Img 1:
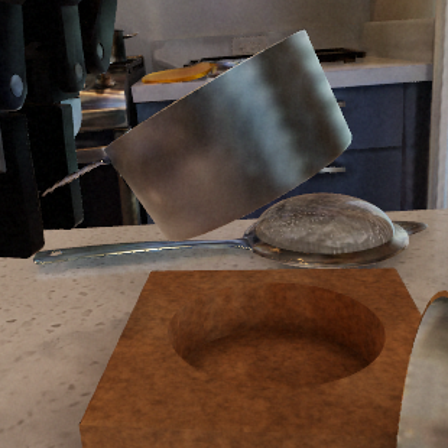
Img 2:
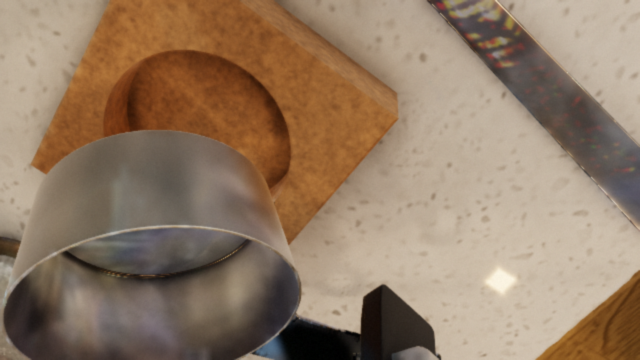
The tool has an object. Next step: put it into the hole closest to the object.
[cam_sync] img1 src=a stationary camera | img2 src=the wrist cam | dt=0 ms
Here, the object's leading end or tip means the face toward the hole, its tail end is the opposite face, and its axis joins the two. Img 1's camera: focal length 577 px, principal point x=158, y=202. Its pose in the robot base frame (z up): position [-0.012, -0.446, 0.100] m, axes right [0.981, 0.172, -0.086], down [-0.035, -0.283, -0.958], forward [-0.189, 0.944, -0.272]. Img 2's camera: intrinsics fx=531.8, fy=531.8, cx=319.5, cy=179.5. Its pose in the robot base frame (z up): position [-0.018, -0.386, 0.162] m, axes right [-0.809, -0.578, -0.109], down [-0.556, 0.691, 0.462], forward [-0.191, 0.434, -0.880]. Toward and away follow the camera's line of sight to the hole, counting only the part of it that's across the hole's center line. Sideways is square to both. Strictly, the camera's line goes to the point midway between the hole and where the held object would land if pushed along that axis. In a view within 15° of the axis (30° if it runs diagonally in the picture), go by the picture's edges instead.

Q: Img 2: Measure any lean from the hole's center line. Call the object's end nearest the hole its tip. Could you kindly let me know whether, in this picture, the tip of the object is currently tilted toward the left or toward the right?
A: The tip is tilted toward the left.
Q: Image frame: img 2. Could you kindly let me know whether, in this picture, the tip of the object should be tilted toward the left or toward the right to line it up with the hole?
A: The tip should be tilted toward the right.
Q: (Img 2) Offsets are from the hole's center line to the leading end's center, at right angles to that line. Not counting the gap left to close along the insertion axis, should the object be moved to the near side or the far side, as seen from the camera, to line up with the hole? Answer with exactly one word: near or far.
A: far
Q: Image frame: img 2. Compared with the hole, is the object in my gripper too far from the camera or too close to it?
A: It's too close to the camera.
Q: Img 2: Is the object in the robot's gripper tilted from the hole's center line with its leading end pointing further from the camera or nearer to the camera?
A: nearer
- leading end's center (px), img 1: x=257, y=189
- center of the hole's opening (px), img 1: x=272, y=326
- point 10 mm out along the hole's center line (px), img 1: x=270, y=292
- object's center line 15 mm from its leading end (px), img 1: x=227, y=137
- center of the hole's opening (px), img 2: x=197, y=146
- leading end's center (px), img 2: x=159, y=211
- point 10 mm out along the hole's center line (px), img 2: x=186, y=160
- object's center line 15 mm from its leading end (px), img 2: x=161, y=265
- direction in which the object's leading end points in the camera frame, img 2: [-0.22, -0.71, 0.66]
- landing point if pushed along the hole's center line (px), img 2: x=209, y=143
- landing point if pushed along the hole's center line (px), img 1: x=262, y=331
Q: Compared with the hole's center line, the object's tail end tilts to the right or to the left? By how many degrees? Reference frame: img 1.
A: left, 26.6°
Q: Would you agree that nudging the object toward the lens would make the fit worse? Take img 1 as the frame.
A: Yes
